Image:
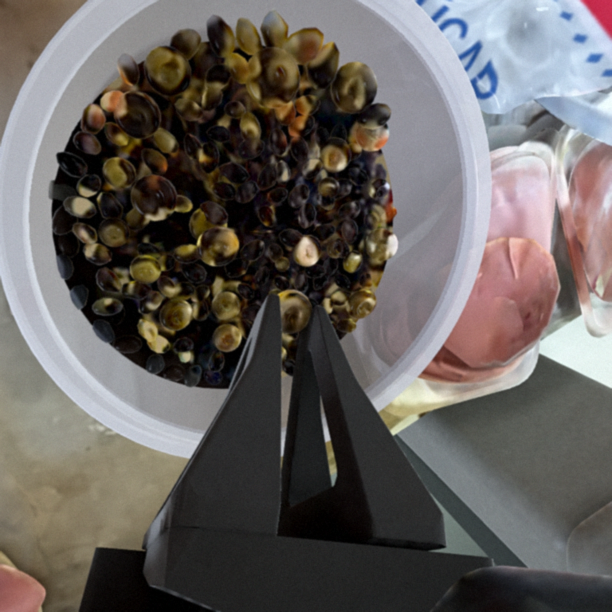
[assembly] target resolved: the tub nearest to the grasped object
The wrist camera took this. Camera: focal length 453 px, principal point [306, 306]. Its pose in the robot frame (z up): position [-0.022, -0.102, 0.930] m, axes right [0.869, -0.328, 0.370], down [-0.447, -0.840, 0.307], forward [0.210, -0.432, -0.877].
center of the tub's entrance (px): [291, 244]
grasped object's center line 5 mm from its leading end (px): [292, 313]
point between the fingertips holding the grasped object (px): [291, 308]
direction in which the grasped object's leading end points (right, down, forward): [-0.35, -0.36, 0.87]
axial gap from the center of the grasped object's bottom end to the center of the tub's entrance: 24 mm
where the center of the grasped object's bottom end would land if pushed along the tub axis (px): [266, 289]
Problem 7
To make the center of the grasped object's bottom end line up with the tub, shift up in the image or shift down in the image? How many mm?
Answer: up, 17 mm
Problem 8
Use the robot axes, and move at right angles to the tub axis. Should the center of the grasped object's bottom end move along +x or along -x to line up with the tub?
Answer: +x
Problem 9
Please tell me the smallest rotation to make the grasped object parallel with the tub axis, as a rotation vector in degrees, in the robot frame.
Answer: [-2, 2, 0]
